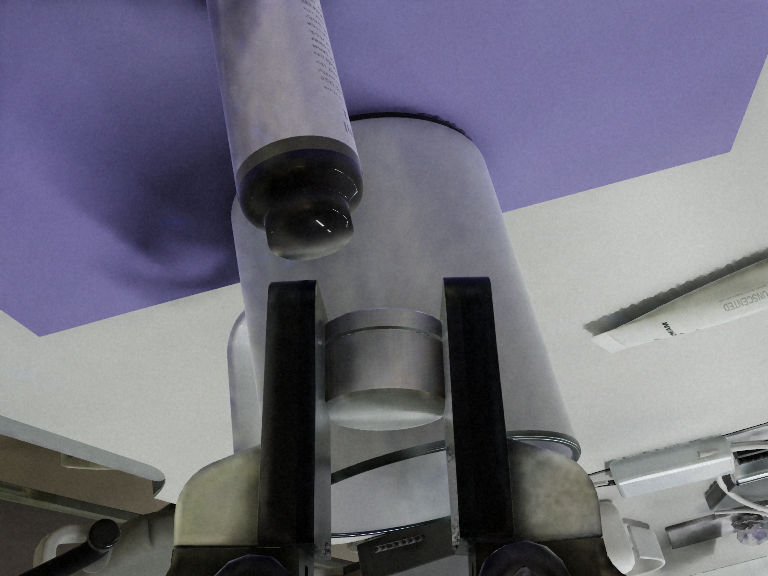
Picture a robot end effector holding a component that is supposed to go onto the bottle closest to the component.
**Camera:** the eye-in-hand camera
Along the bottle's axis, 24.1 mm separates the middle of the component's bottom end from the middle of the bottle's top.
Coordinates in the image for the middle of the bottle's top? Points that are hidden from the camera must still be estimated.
(311, 237)

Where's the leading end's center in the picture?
(382, 334)

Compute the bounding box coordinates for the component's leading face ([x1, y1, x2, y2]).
[317, 306, 447, 359]

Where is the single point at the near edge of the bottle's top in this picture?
(304, 213)

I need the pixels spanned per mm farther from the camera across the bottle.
2.9

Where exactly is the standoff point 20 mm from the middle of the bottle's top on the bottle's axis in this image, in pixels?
(330, 334)

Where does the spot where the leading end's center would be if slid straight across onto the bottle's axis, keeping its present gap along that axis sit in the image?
(334, 355)

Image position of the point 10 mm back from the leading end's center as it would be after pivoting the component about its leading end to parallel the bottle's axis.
(395, 390)

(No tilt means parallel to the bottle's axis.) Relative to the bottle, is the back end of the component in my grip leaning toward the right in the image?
No

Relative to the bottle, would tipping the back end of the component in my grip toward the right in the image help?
Yes

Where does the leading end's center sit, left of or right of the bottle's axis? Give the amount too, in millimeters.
Right, 9 mm

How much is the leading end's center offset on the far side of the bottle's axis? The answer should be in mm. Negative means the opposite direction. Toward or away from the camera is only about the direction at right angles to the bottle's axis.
-4
